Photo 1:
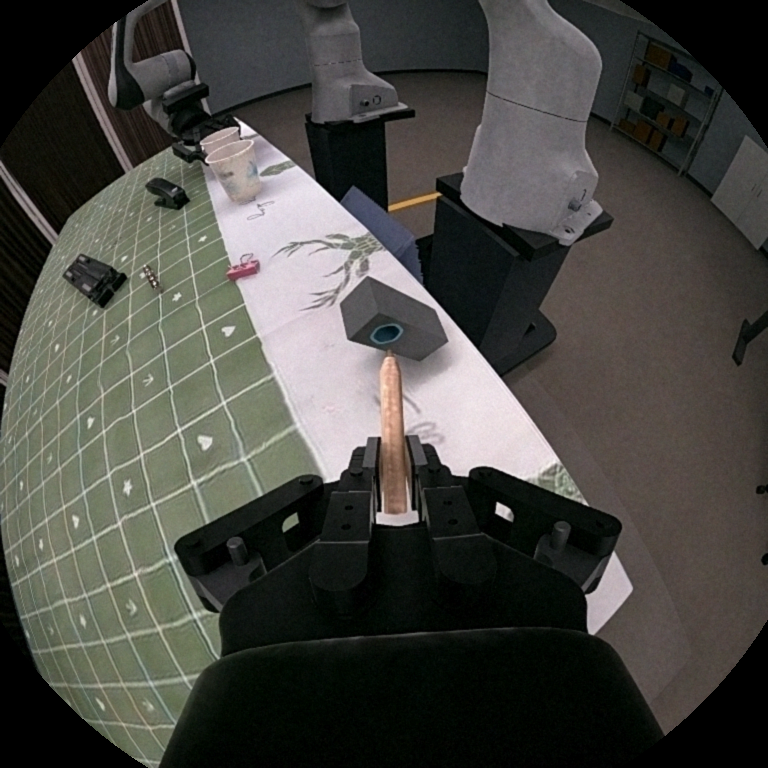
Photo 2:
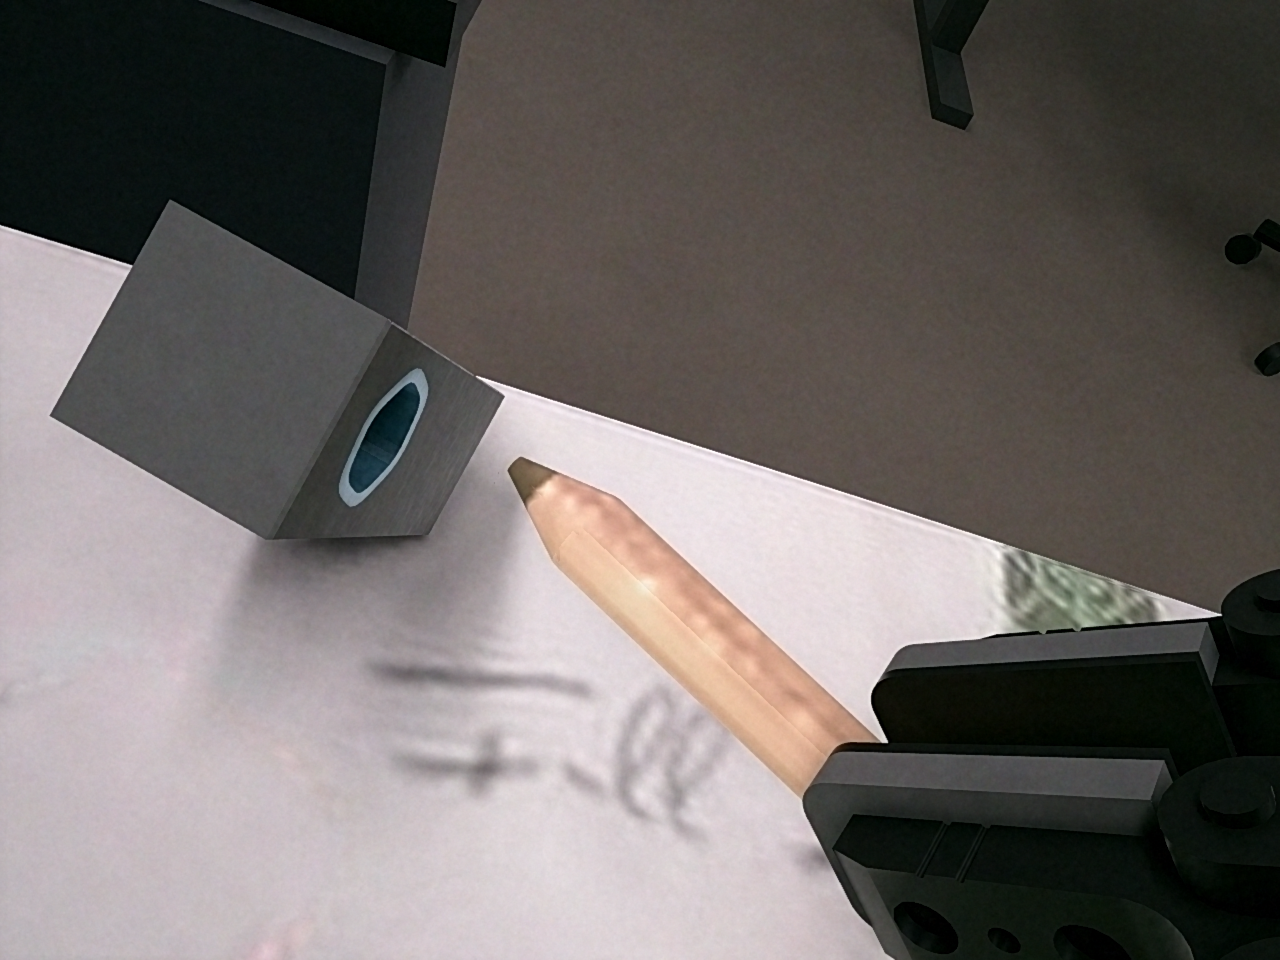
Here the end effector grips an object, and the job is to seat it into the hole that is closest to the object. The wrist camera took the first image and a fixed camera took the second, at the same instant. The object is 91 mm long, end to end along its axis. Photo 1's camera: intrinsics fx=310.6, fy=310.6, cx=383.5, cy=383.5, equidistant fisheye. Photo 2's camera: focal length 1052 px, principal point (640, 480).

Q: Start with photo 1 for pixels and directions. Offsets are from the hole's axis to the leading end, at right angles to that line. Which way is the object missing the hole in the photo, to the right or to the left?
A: It's missing it to the left.

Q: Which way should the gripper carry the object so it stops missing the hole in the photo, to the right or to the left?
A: It should carry it to the right.

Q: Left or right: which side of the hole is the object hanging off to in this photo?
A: left

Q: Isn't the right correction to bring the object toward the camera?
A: No

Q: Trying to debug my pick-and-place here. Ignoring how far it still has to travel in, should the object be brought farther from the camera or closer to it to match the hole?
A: Farther

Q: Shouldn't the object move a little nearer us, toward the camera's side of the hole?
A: No

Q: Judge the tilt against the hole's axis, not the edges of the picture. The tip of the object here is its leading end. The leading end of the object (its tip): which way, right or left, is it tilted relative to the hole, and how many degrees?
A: Right, 13°

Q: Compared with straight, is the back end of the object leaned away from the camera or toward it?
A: Away from the camera

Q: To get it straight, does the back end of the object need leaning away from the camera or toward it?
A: Toward the camera
